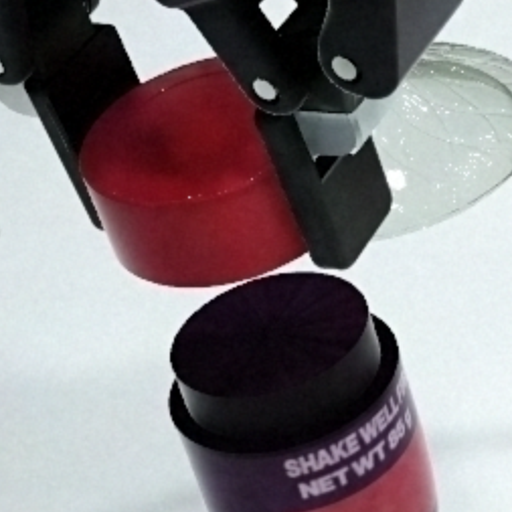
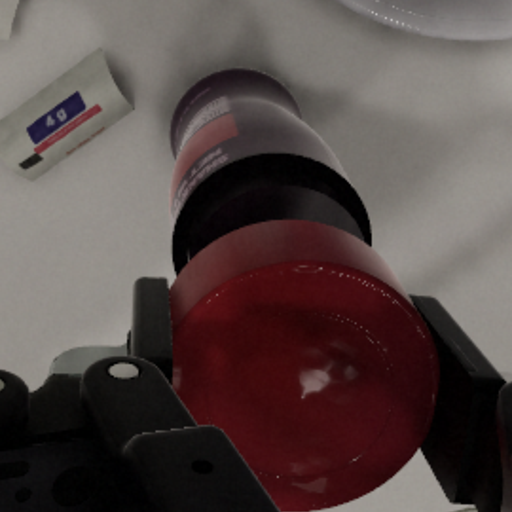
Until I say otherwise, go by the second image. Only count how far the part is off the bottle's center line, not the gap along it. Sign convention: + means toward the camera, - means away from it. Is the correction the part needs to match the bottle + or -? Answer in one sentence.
The correction is -.
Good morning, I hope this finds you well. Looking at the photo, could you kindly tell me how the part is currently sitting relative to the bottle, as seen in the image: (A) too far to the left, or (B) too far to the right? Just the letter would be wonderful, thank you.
A
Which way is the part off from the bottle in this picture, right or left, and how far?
Left, 3.0 mm
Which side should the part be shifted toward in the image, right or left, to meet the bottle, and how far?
Right, 3.0 mm
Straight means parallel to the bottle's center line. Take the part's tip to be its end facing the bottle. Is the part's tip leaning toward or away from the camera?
It's leaning away from the camera.
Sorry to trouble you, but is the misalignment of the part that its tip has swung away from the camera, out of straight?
Yes
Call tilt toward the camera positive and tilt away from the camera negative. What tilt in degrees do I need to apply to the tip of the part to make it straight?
+3°
